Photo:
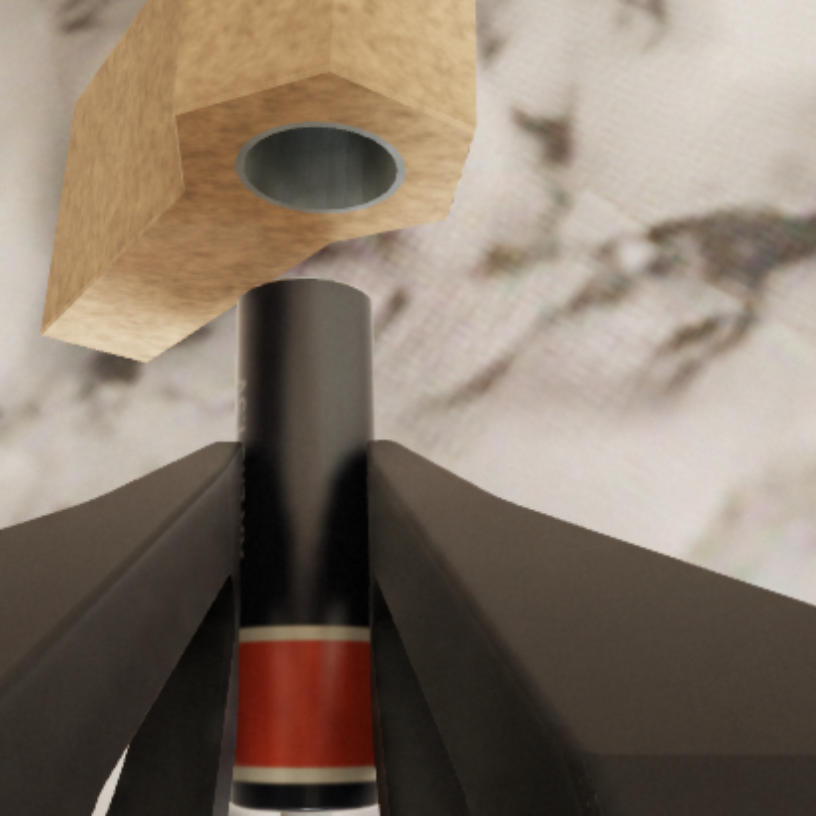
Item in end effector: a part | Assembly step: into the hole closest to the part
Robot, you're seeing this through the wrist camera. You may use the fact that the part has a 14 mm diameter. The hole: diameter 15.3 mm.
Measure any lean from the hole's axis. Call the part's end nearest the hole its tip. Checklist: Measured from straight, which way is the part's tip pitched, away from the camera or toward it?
The tip is pitched 4° toward the camera.

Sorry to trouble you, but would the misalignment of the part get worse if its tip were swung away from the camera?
No

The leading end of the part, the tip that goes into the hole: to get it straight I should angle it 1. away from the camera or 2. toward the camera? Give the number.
1

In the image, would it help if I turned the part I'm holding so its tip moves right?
Yes

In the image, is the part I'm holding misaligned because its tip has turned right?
No

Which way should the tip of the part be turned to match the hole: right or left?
Right

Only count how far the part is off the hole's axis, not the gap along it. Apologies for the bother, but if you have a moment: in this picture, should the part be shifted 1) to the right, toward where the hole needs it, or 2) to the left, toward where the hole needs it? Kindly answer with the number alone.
1

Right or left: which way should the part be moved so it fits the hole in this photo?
right

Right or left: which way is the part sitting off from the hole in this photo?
left

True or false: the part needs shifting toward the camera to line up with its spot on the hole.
True

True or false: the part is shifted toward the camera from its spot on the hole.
False
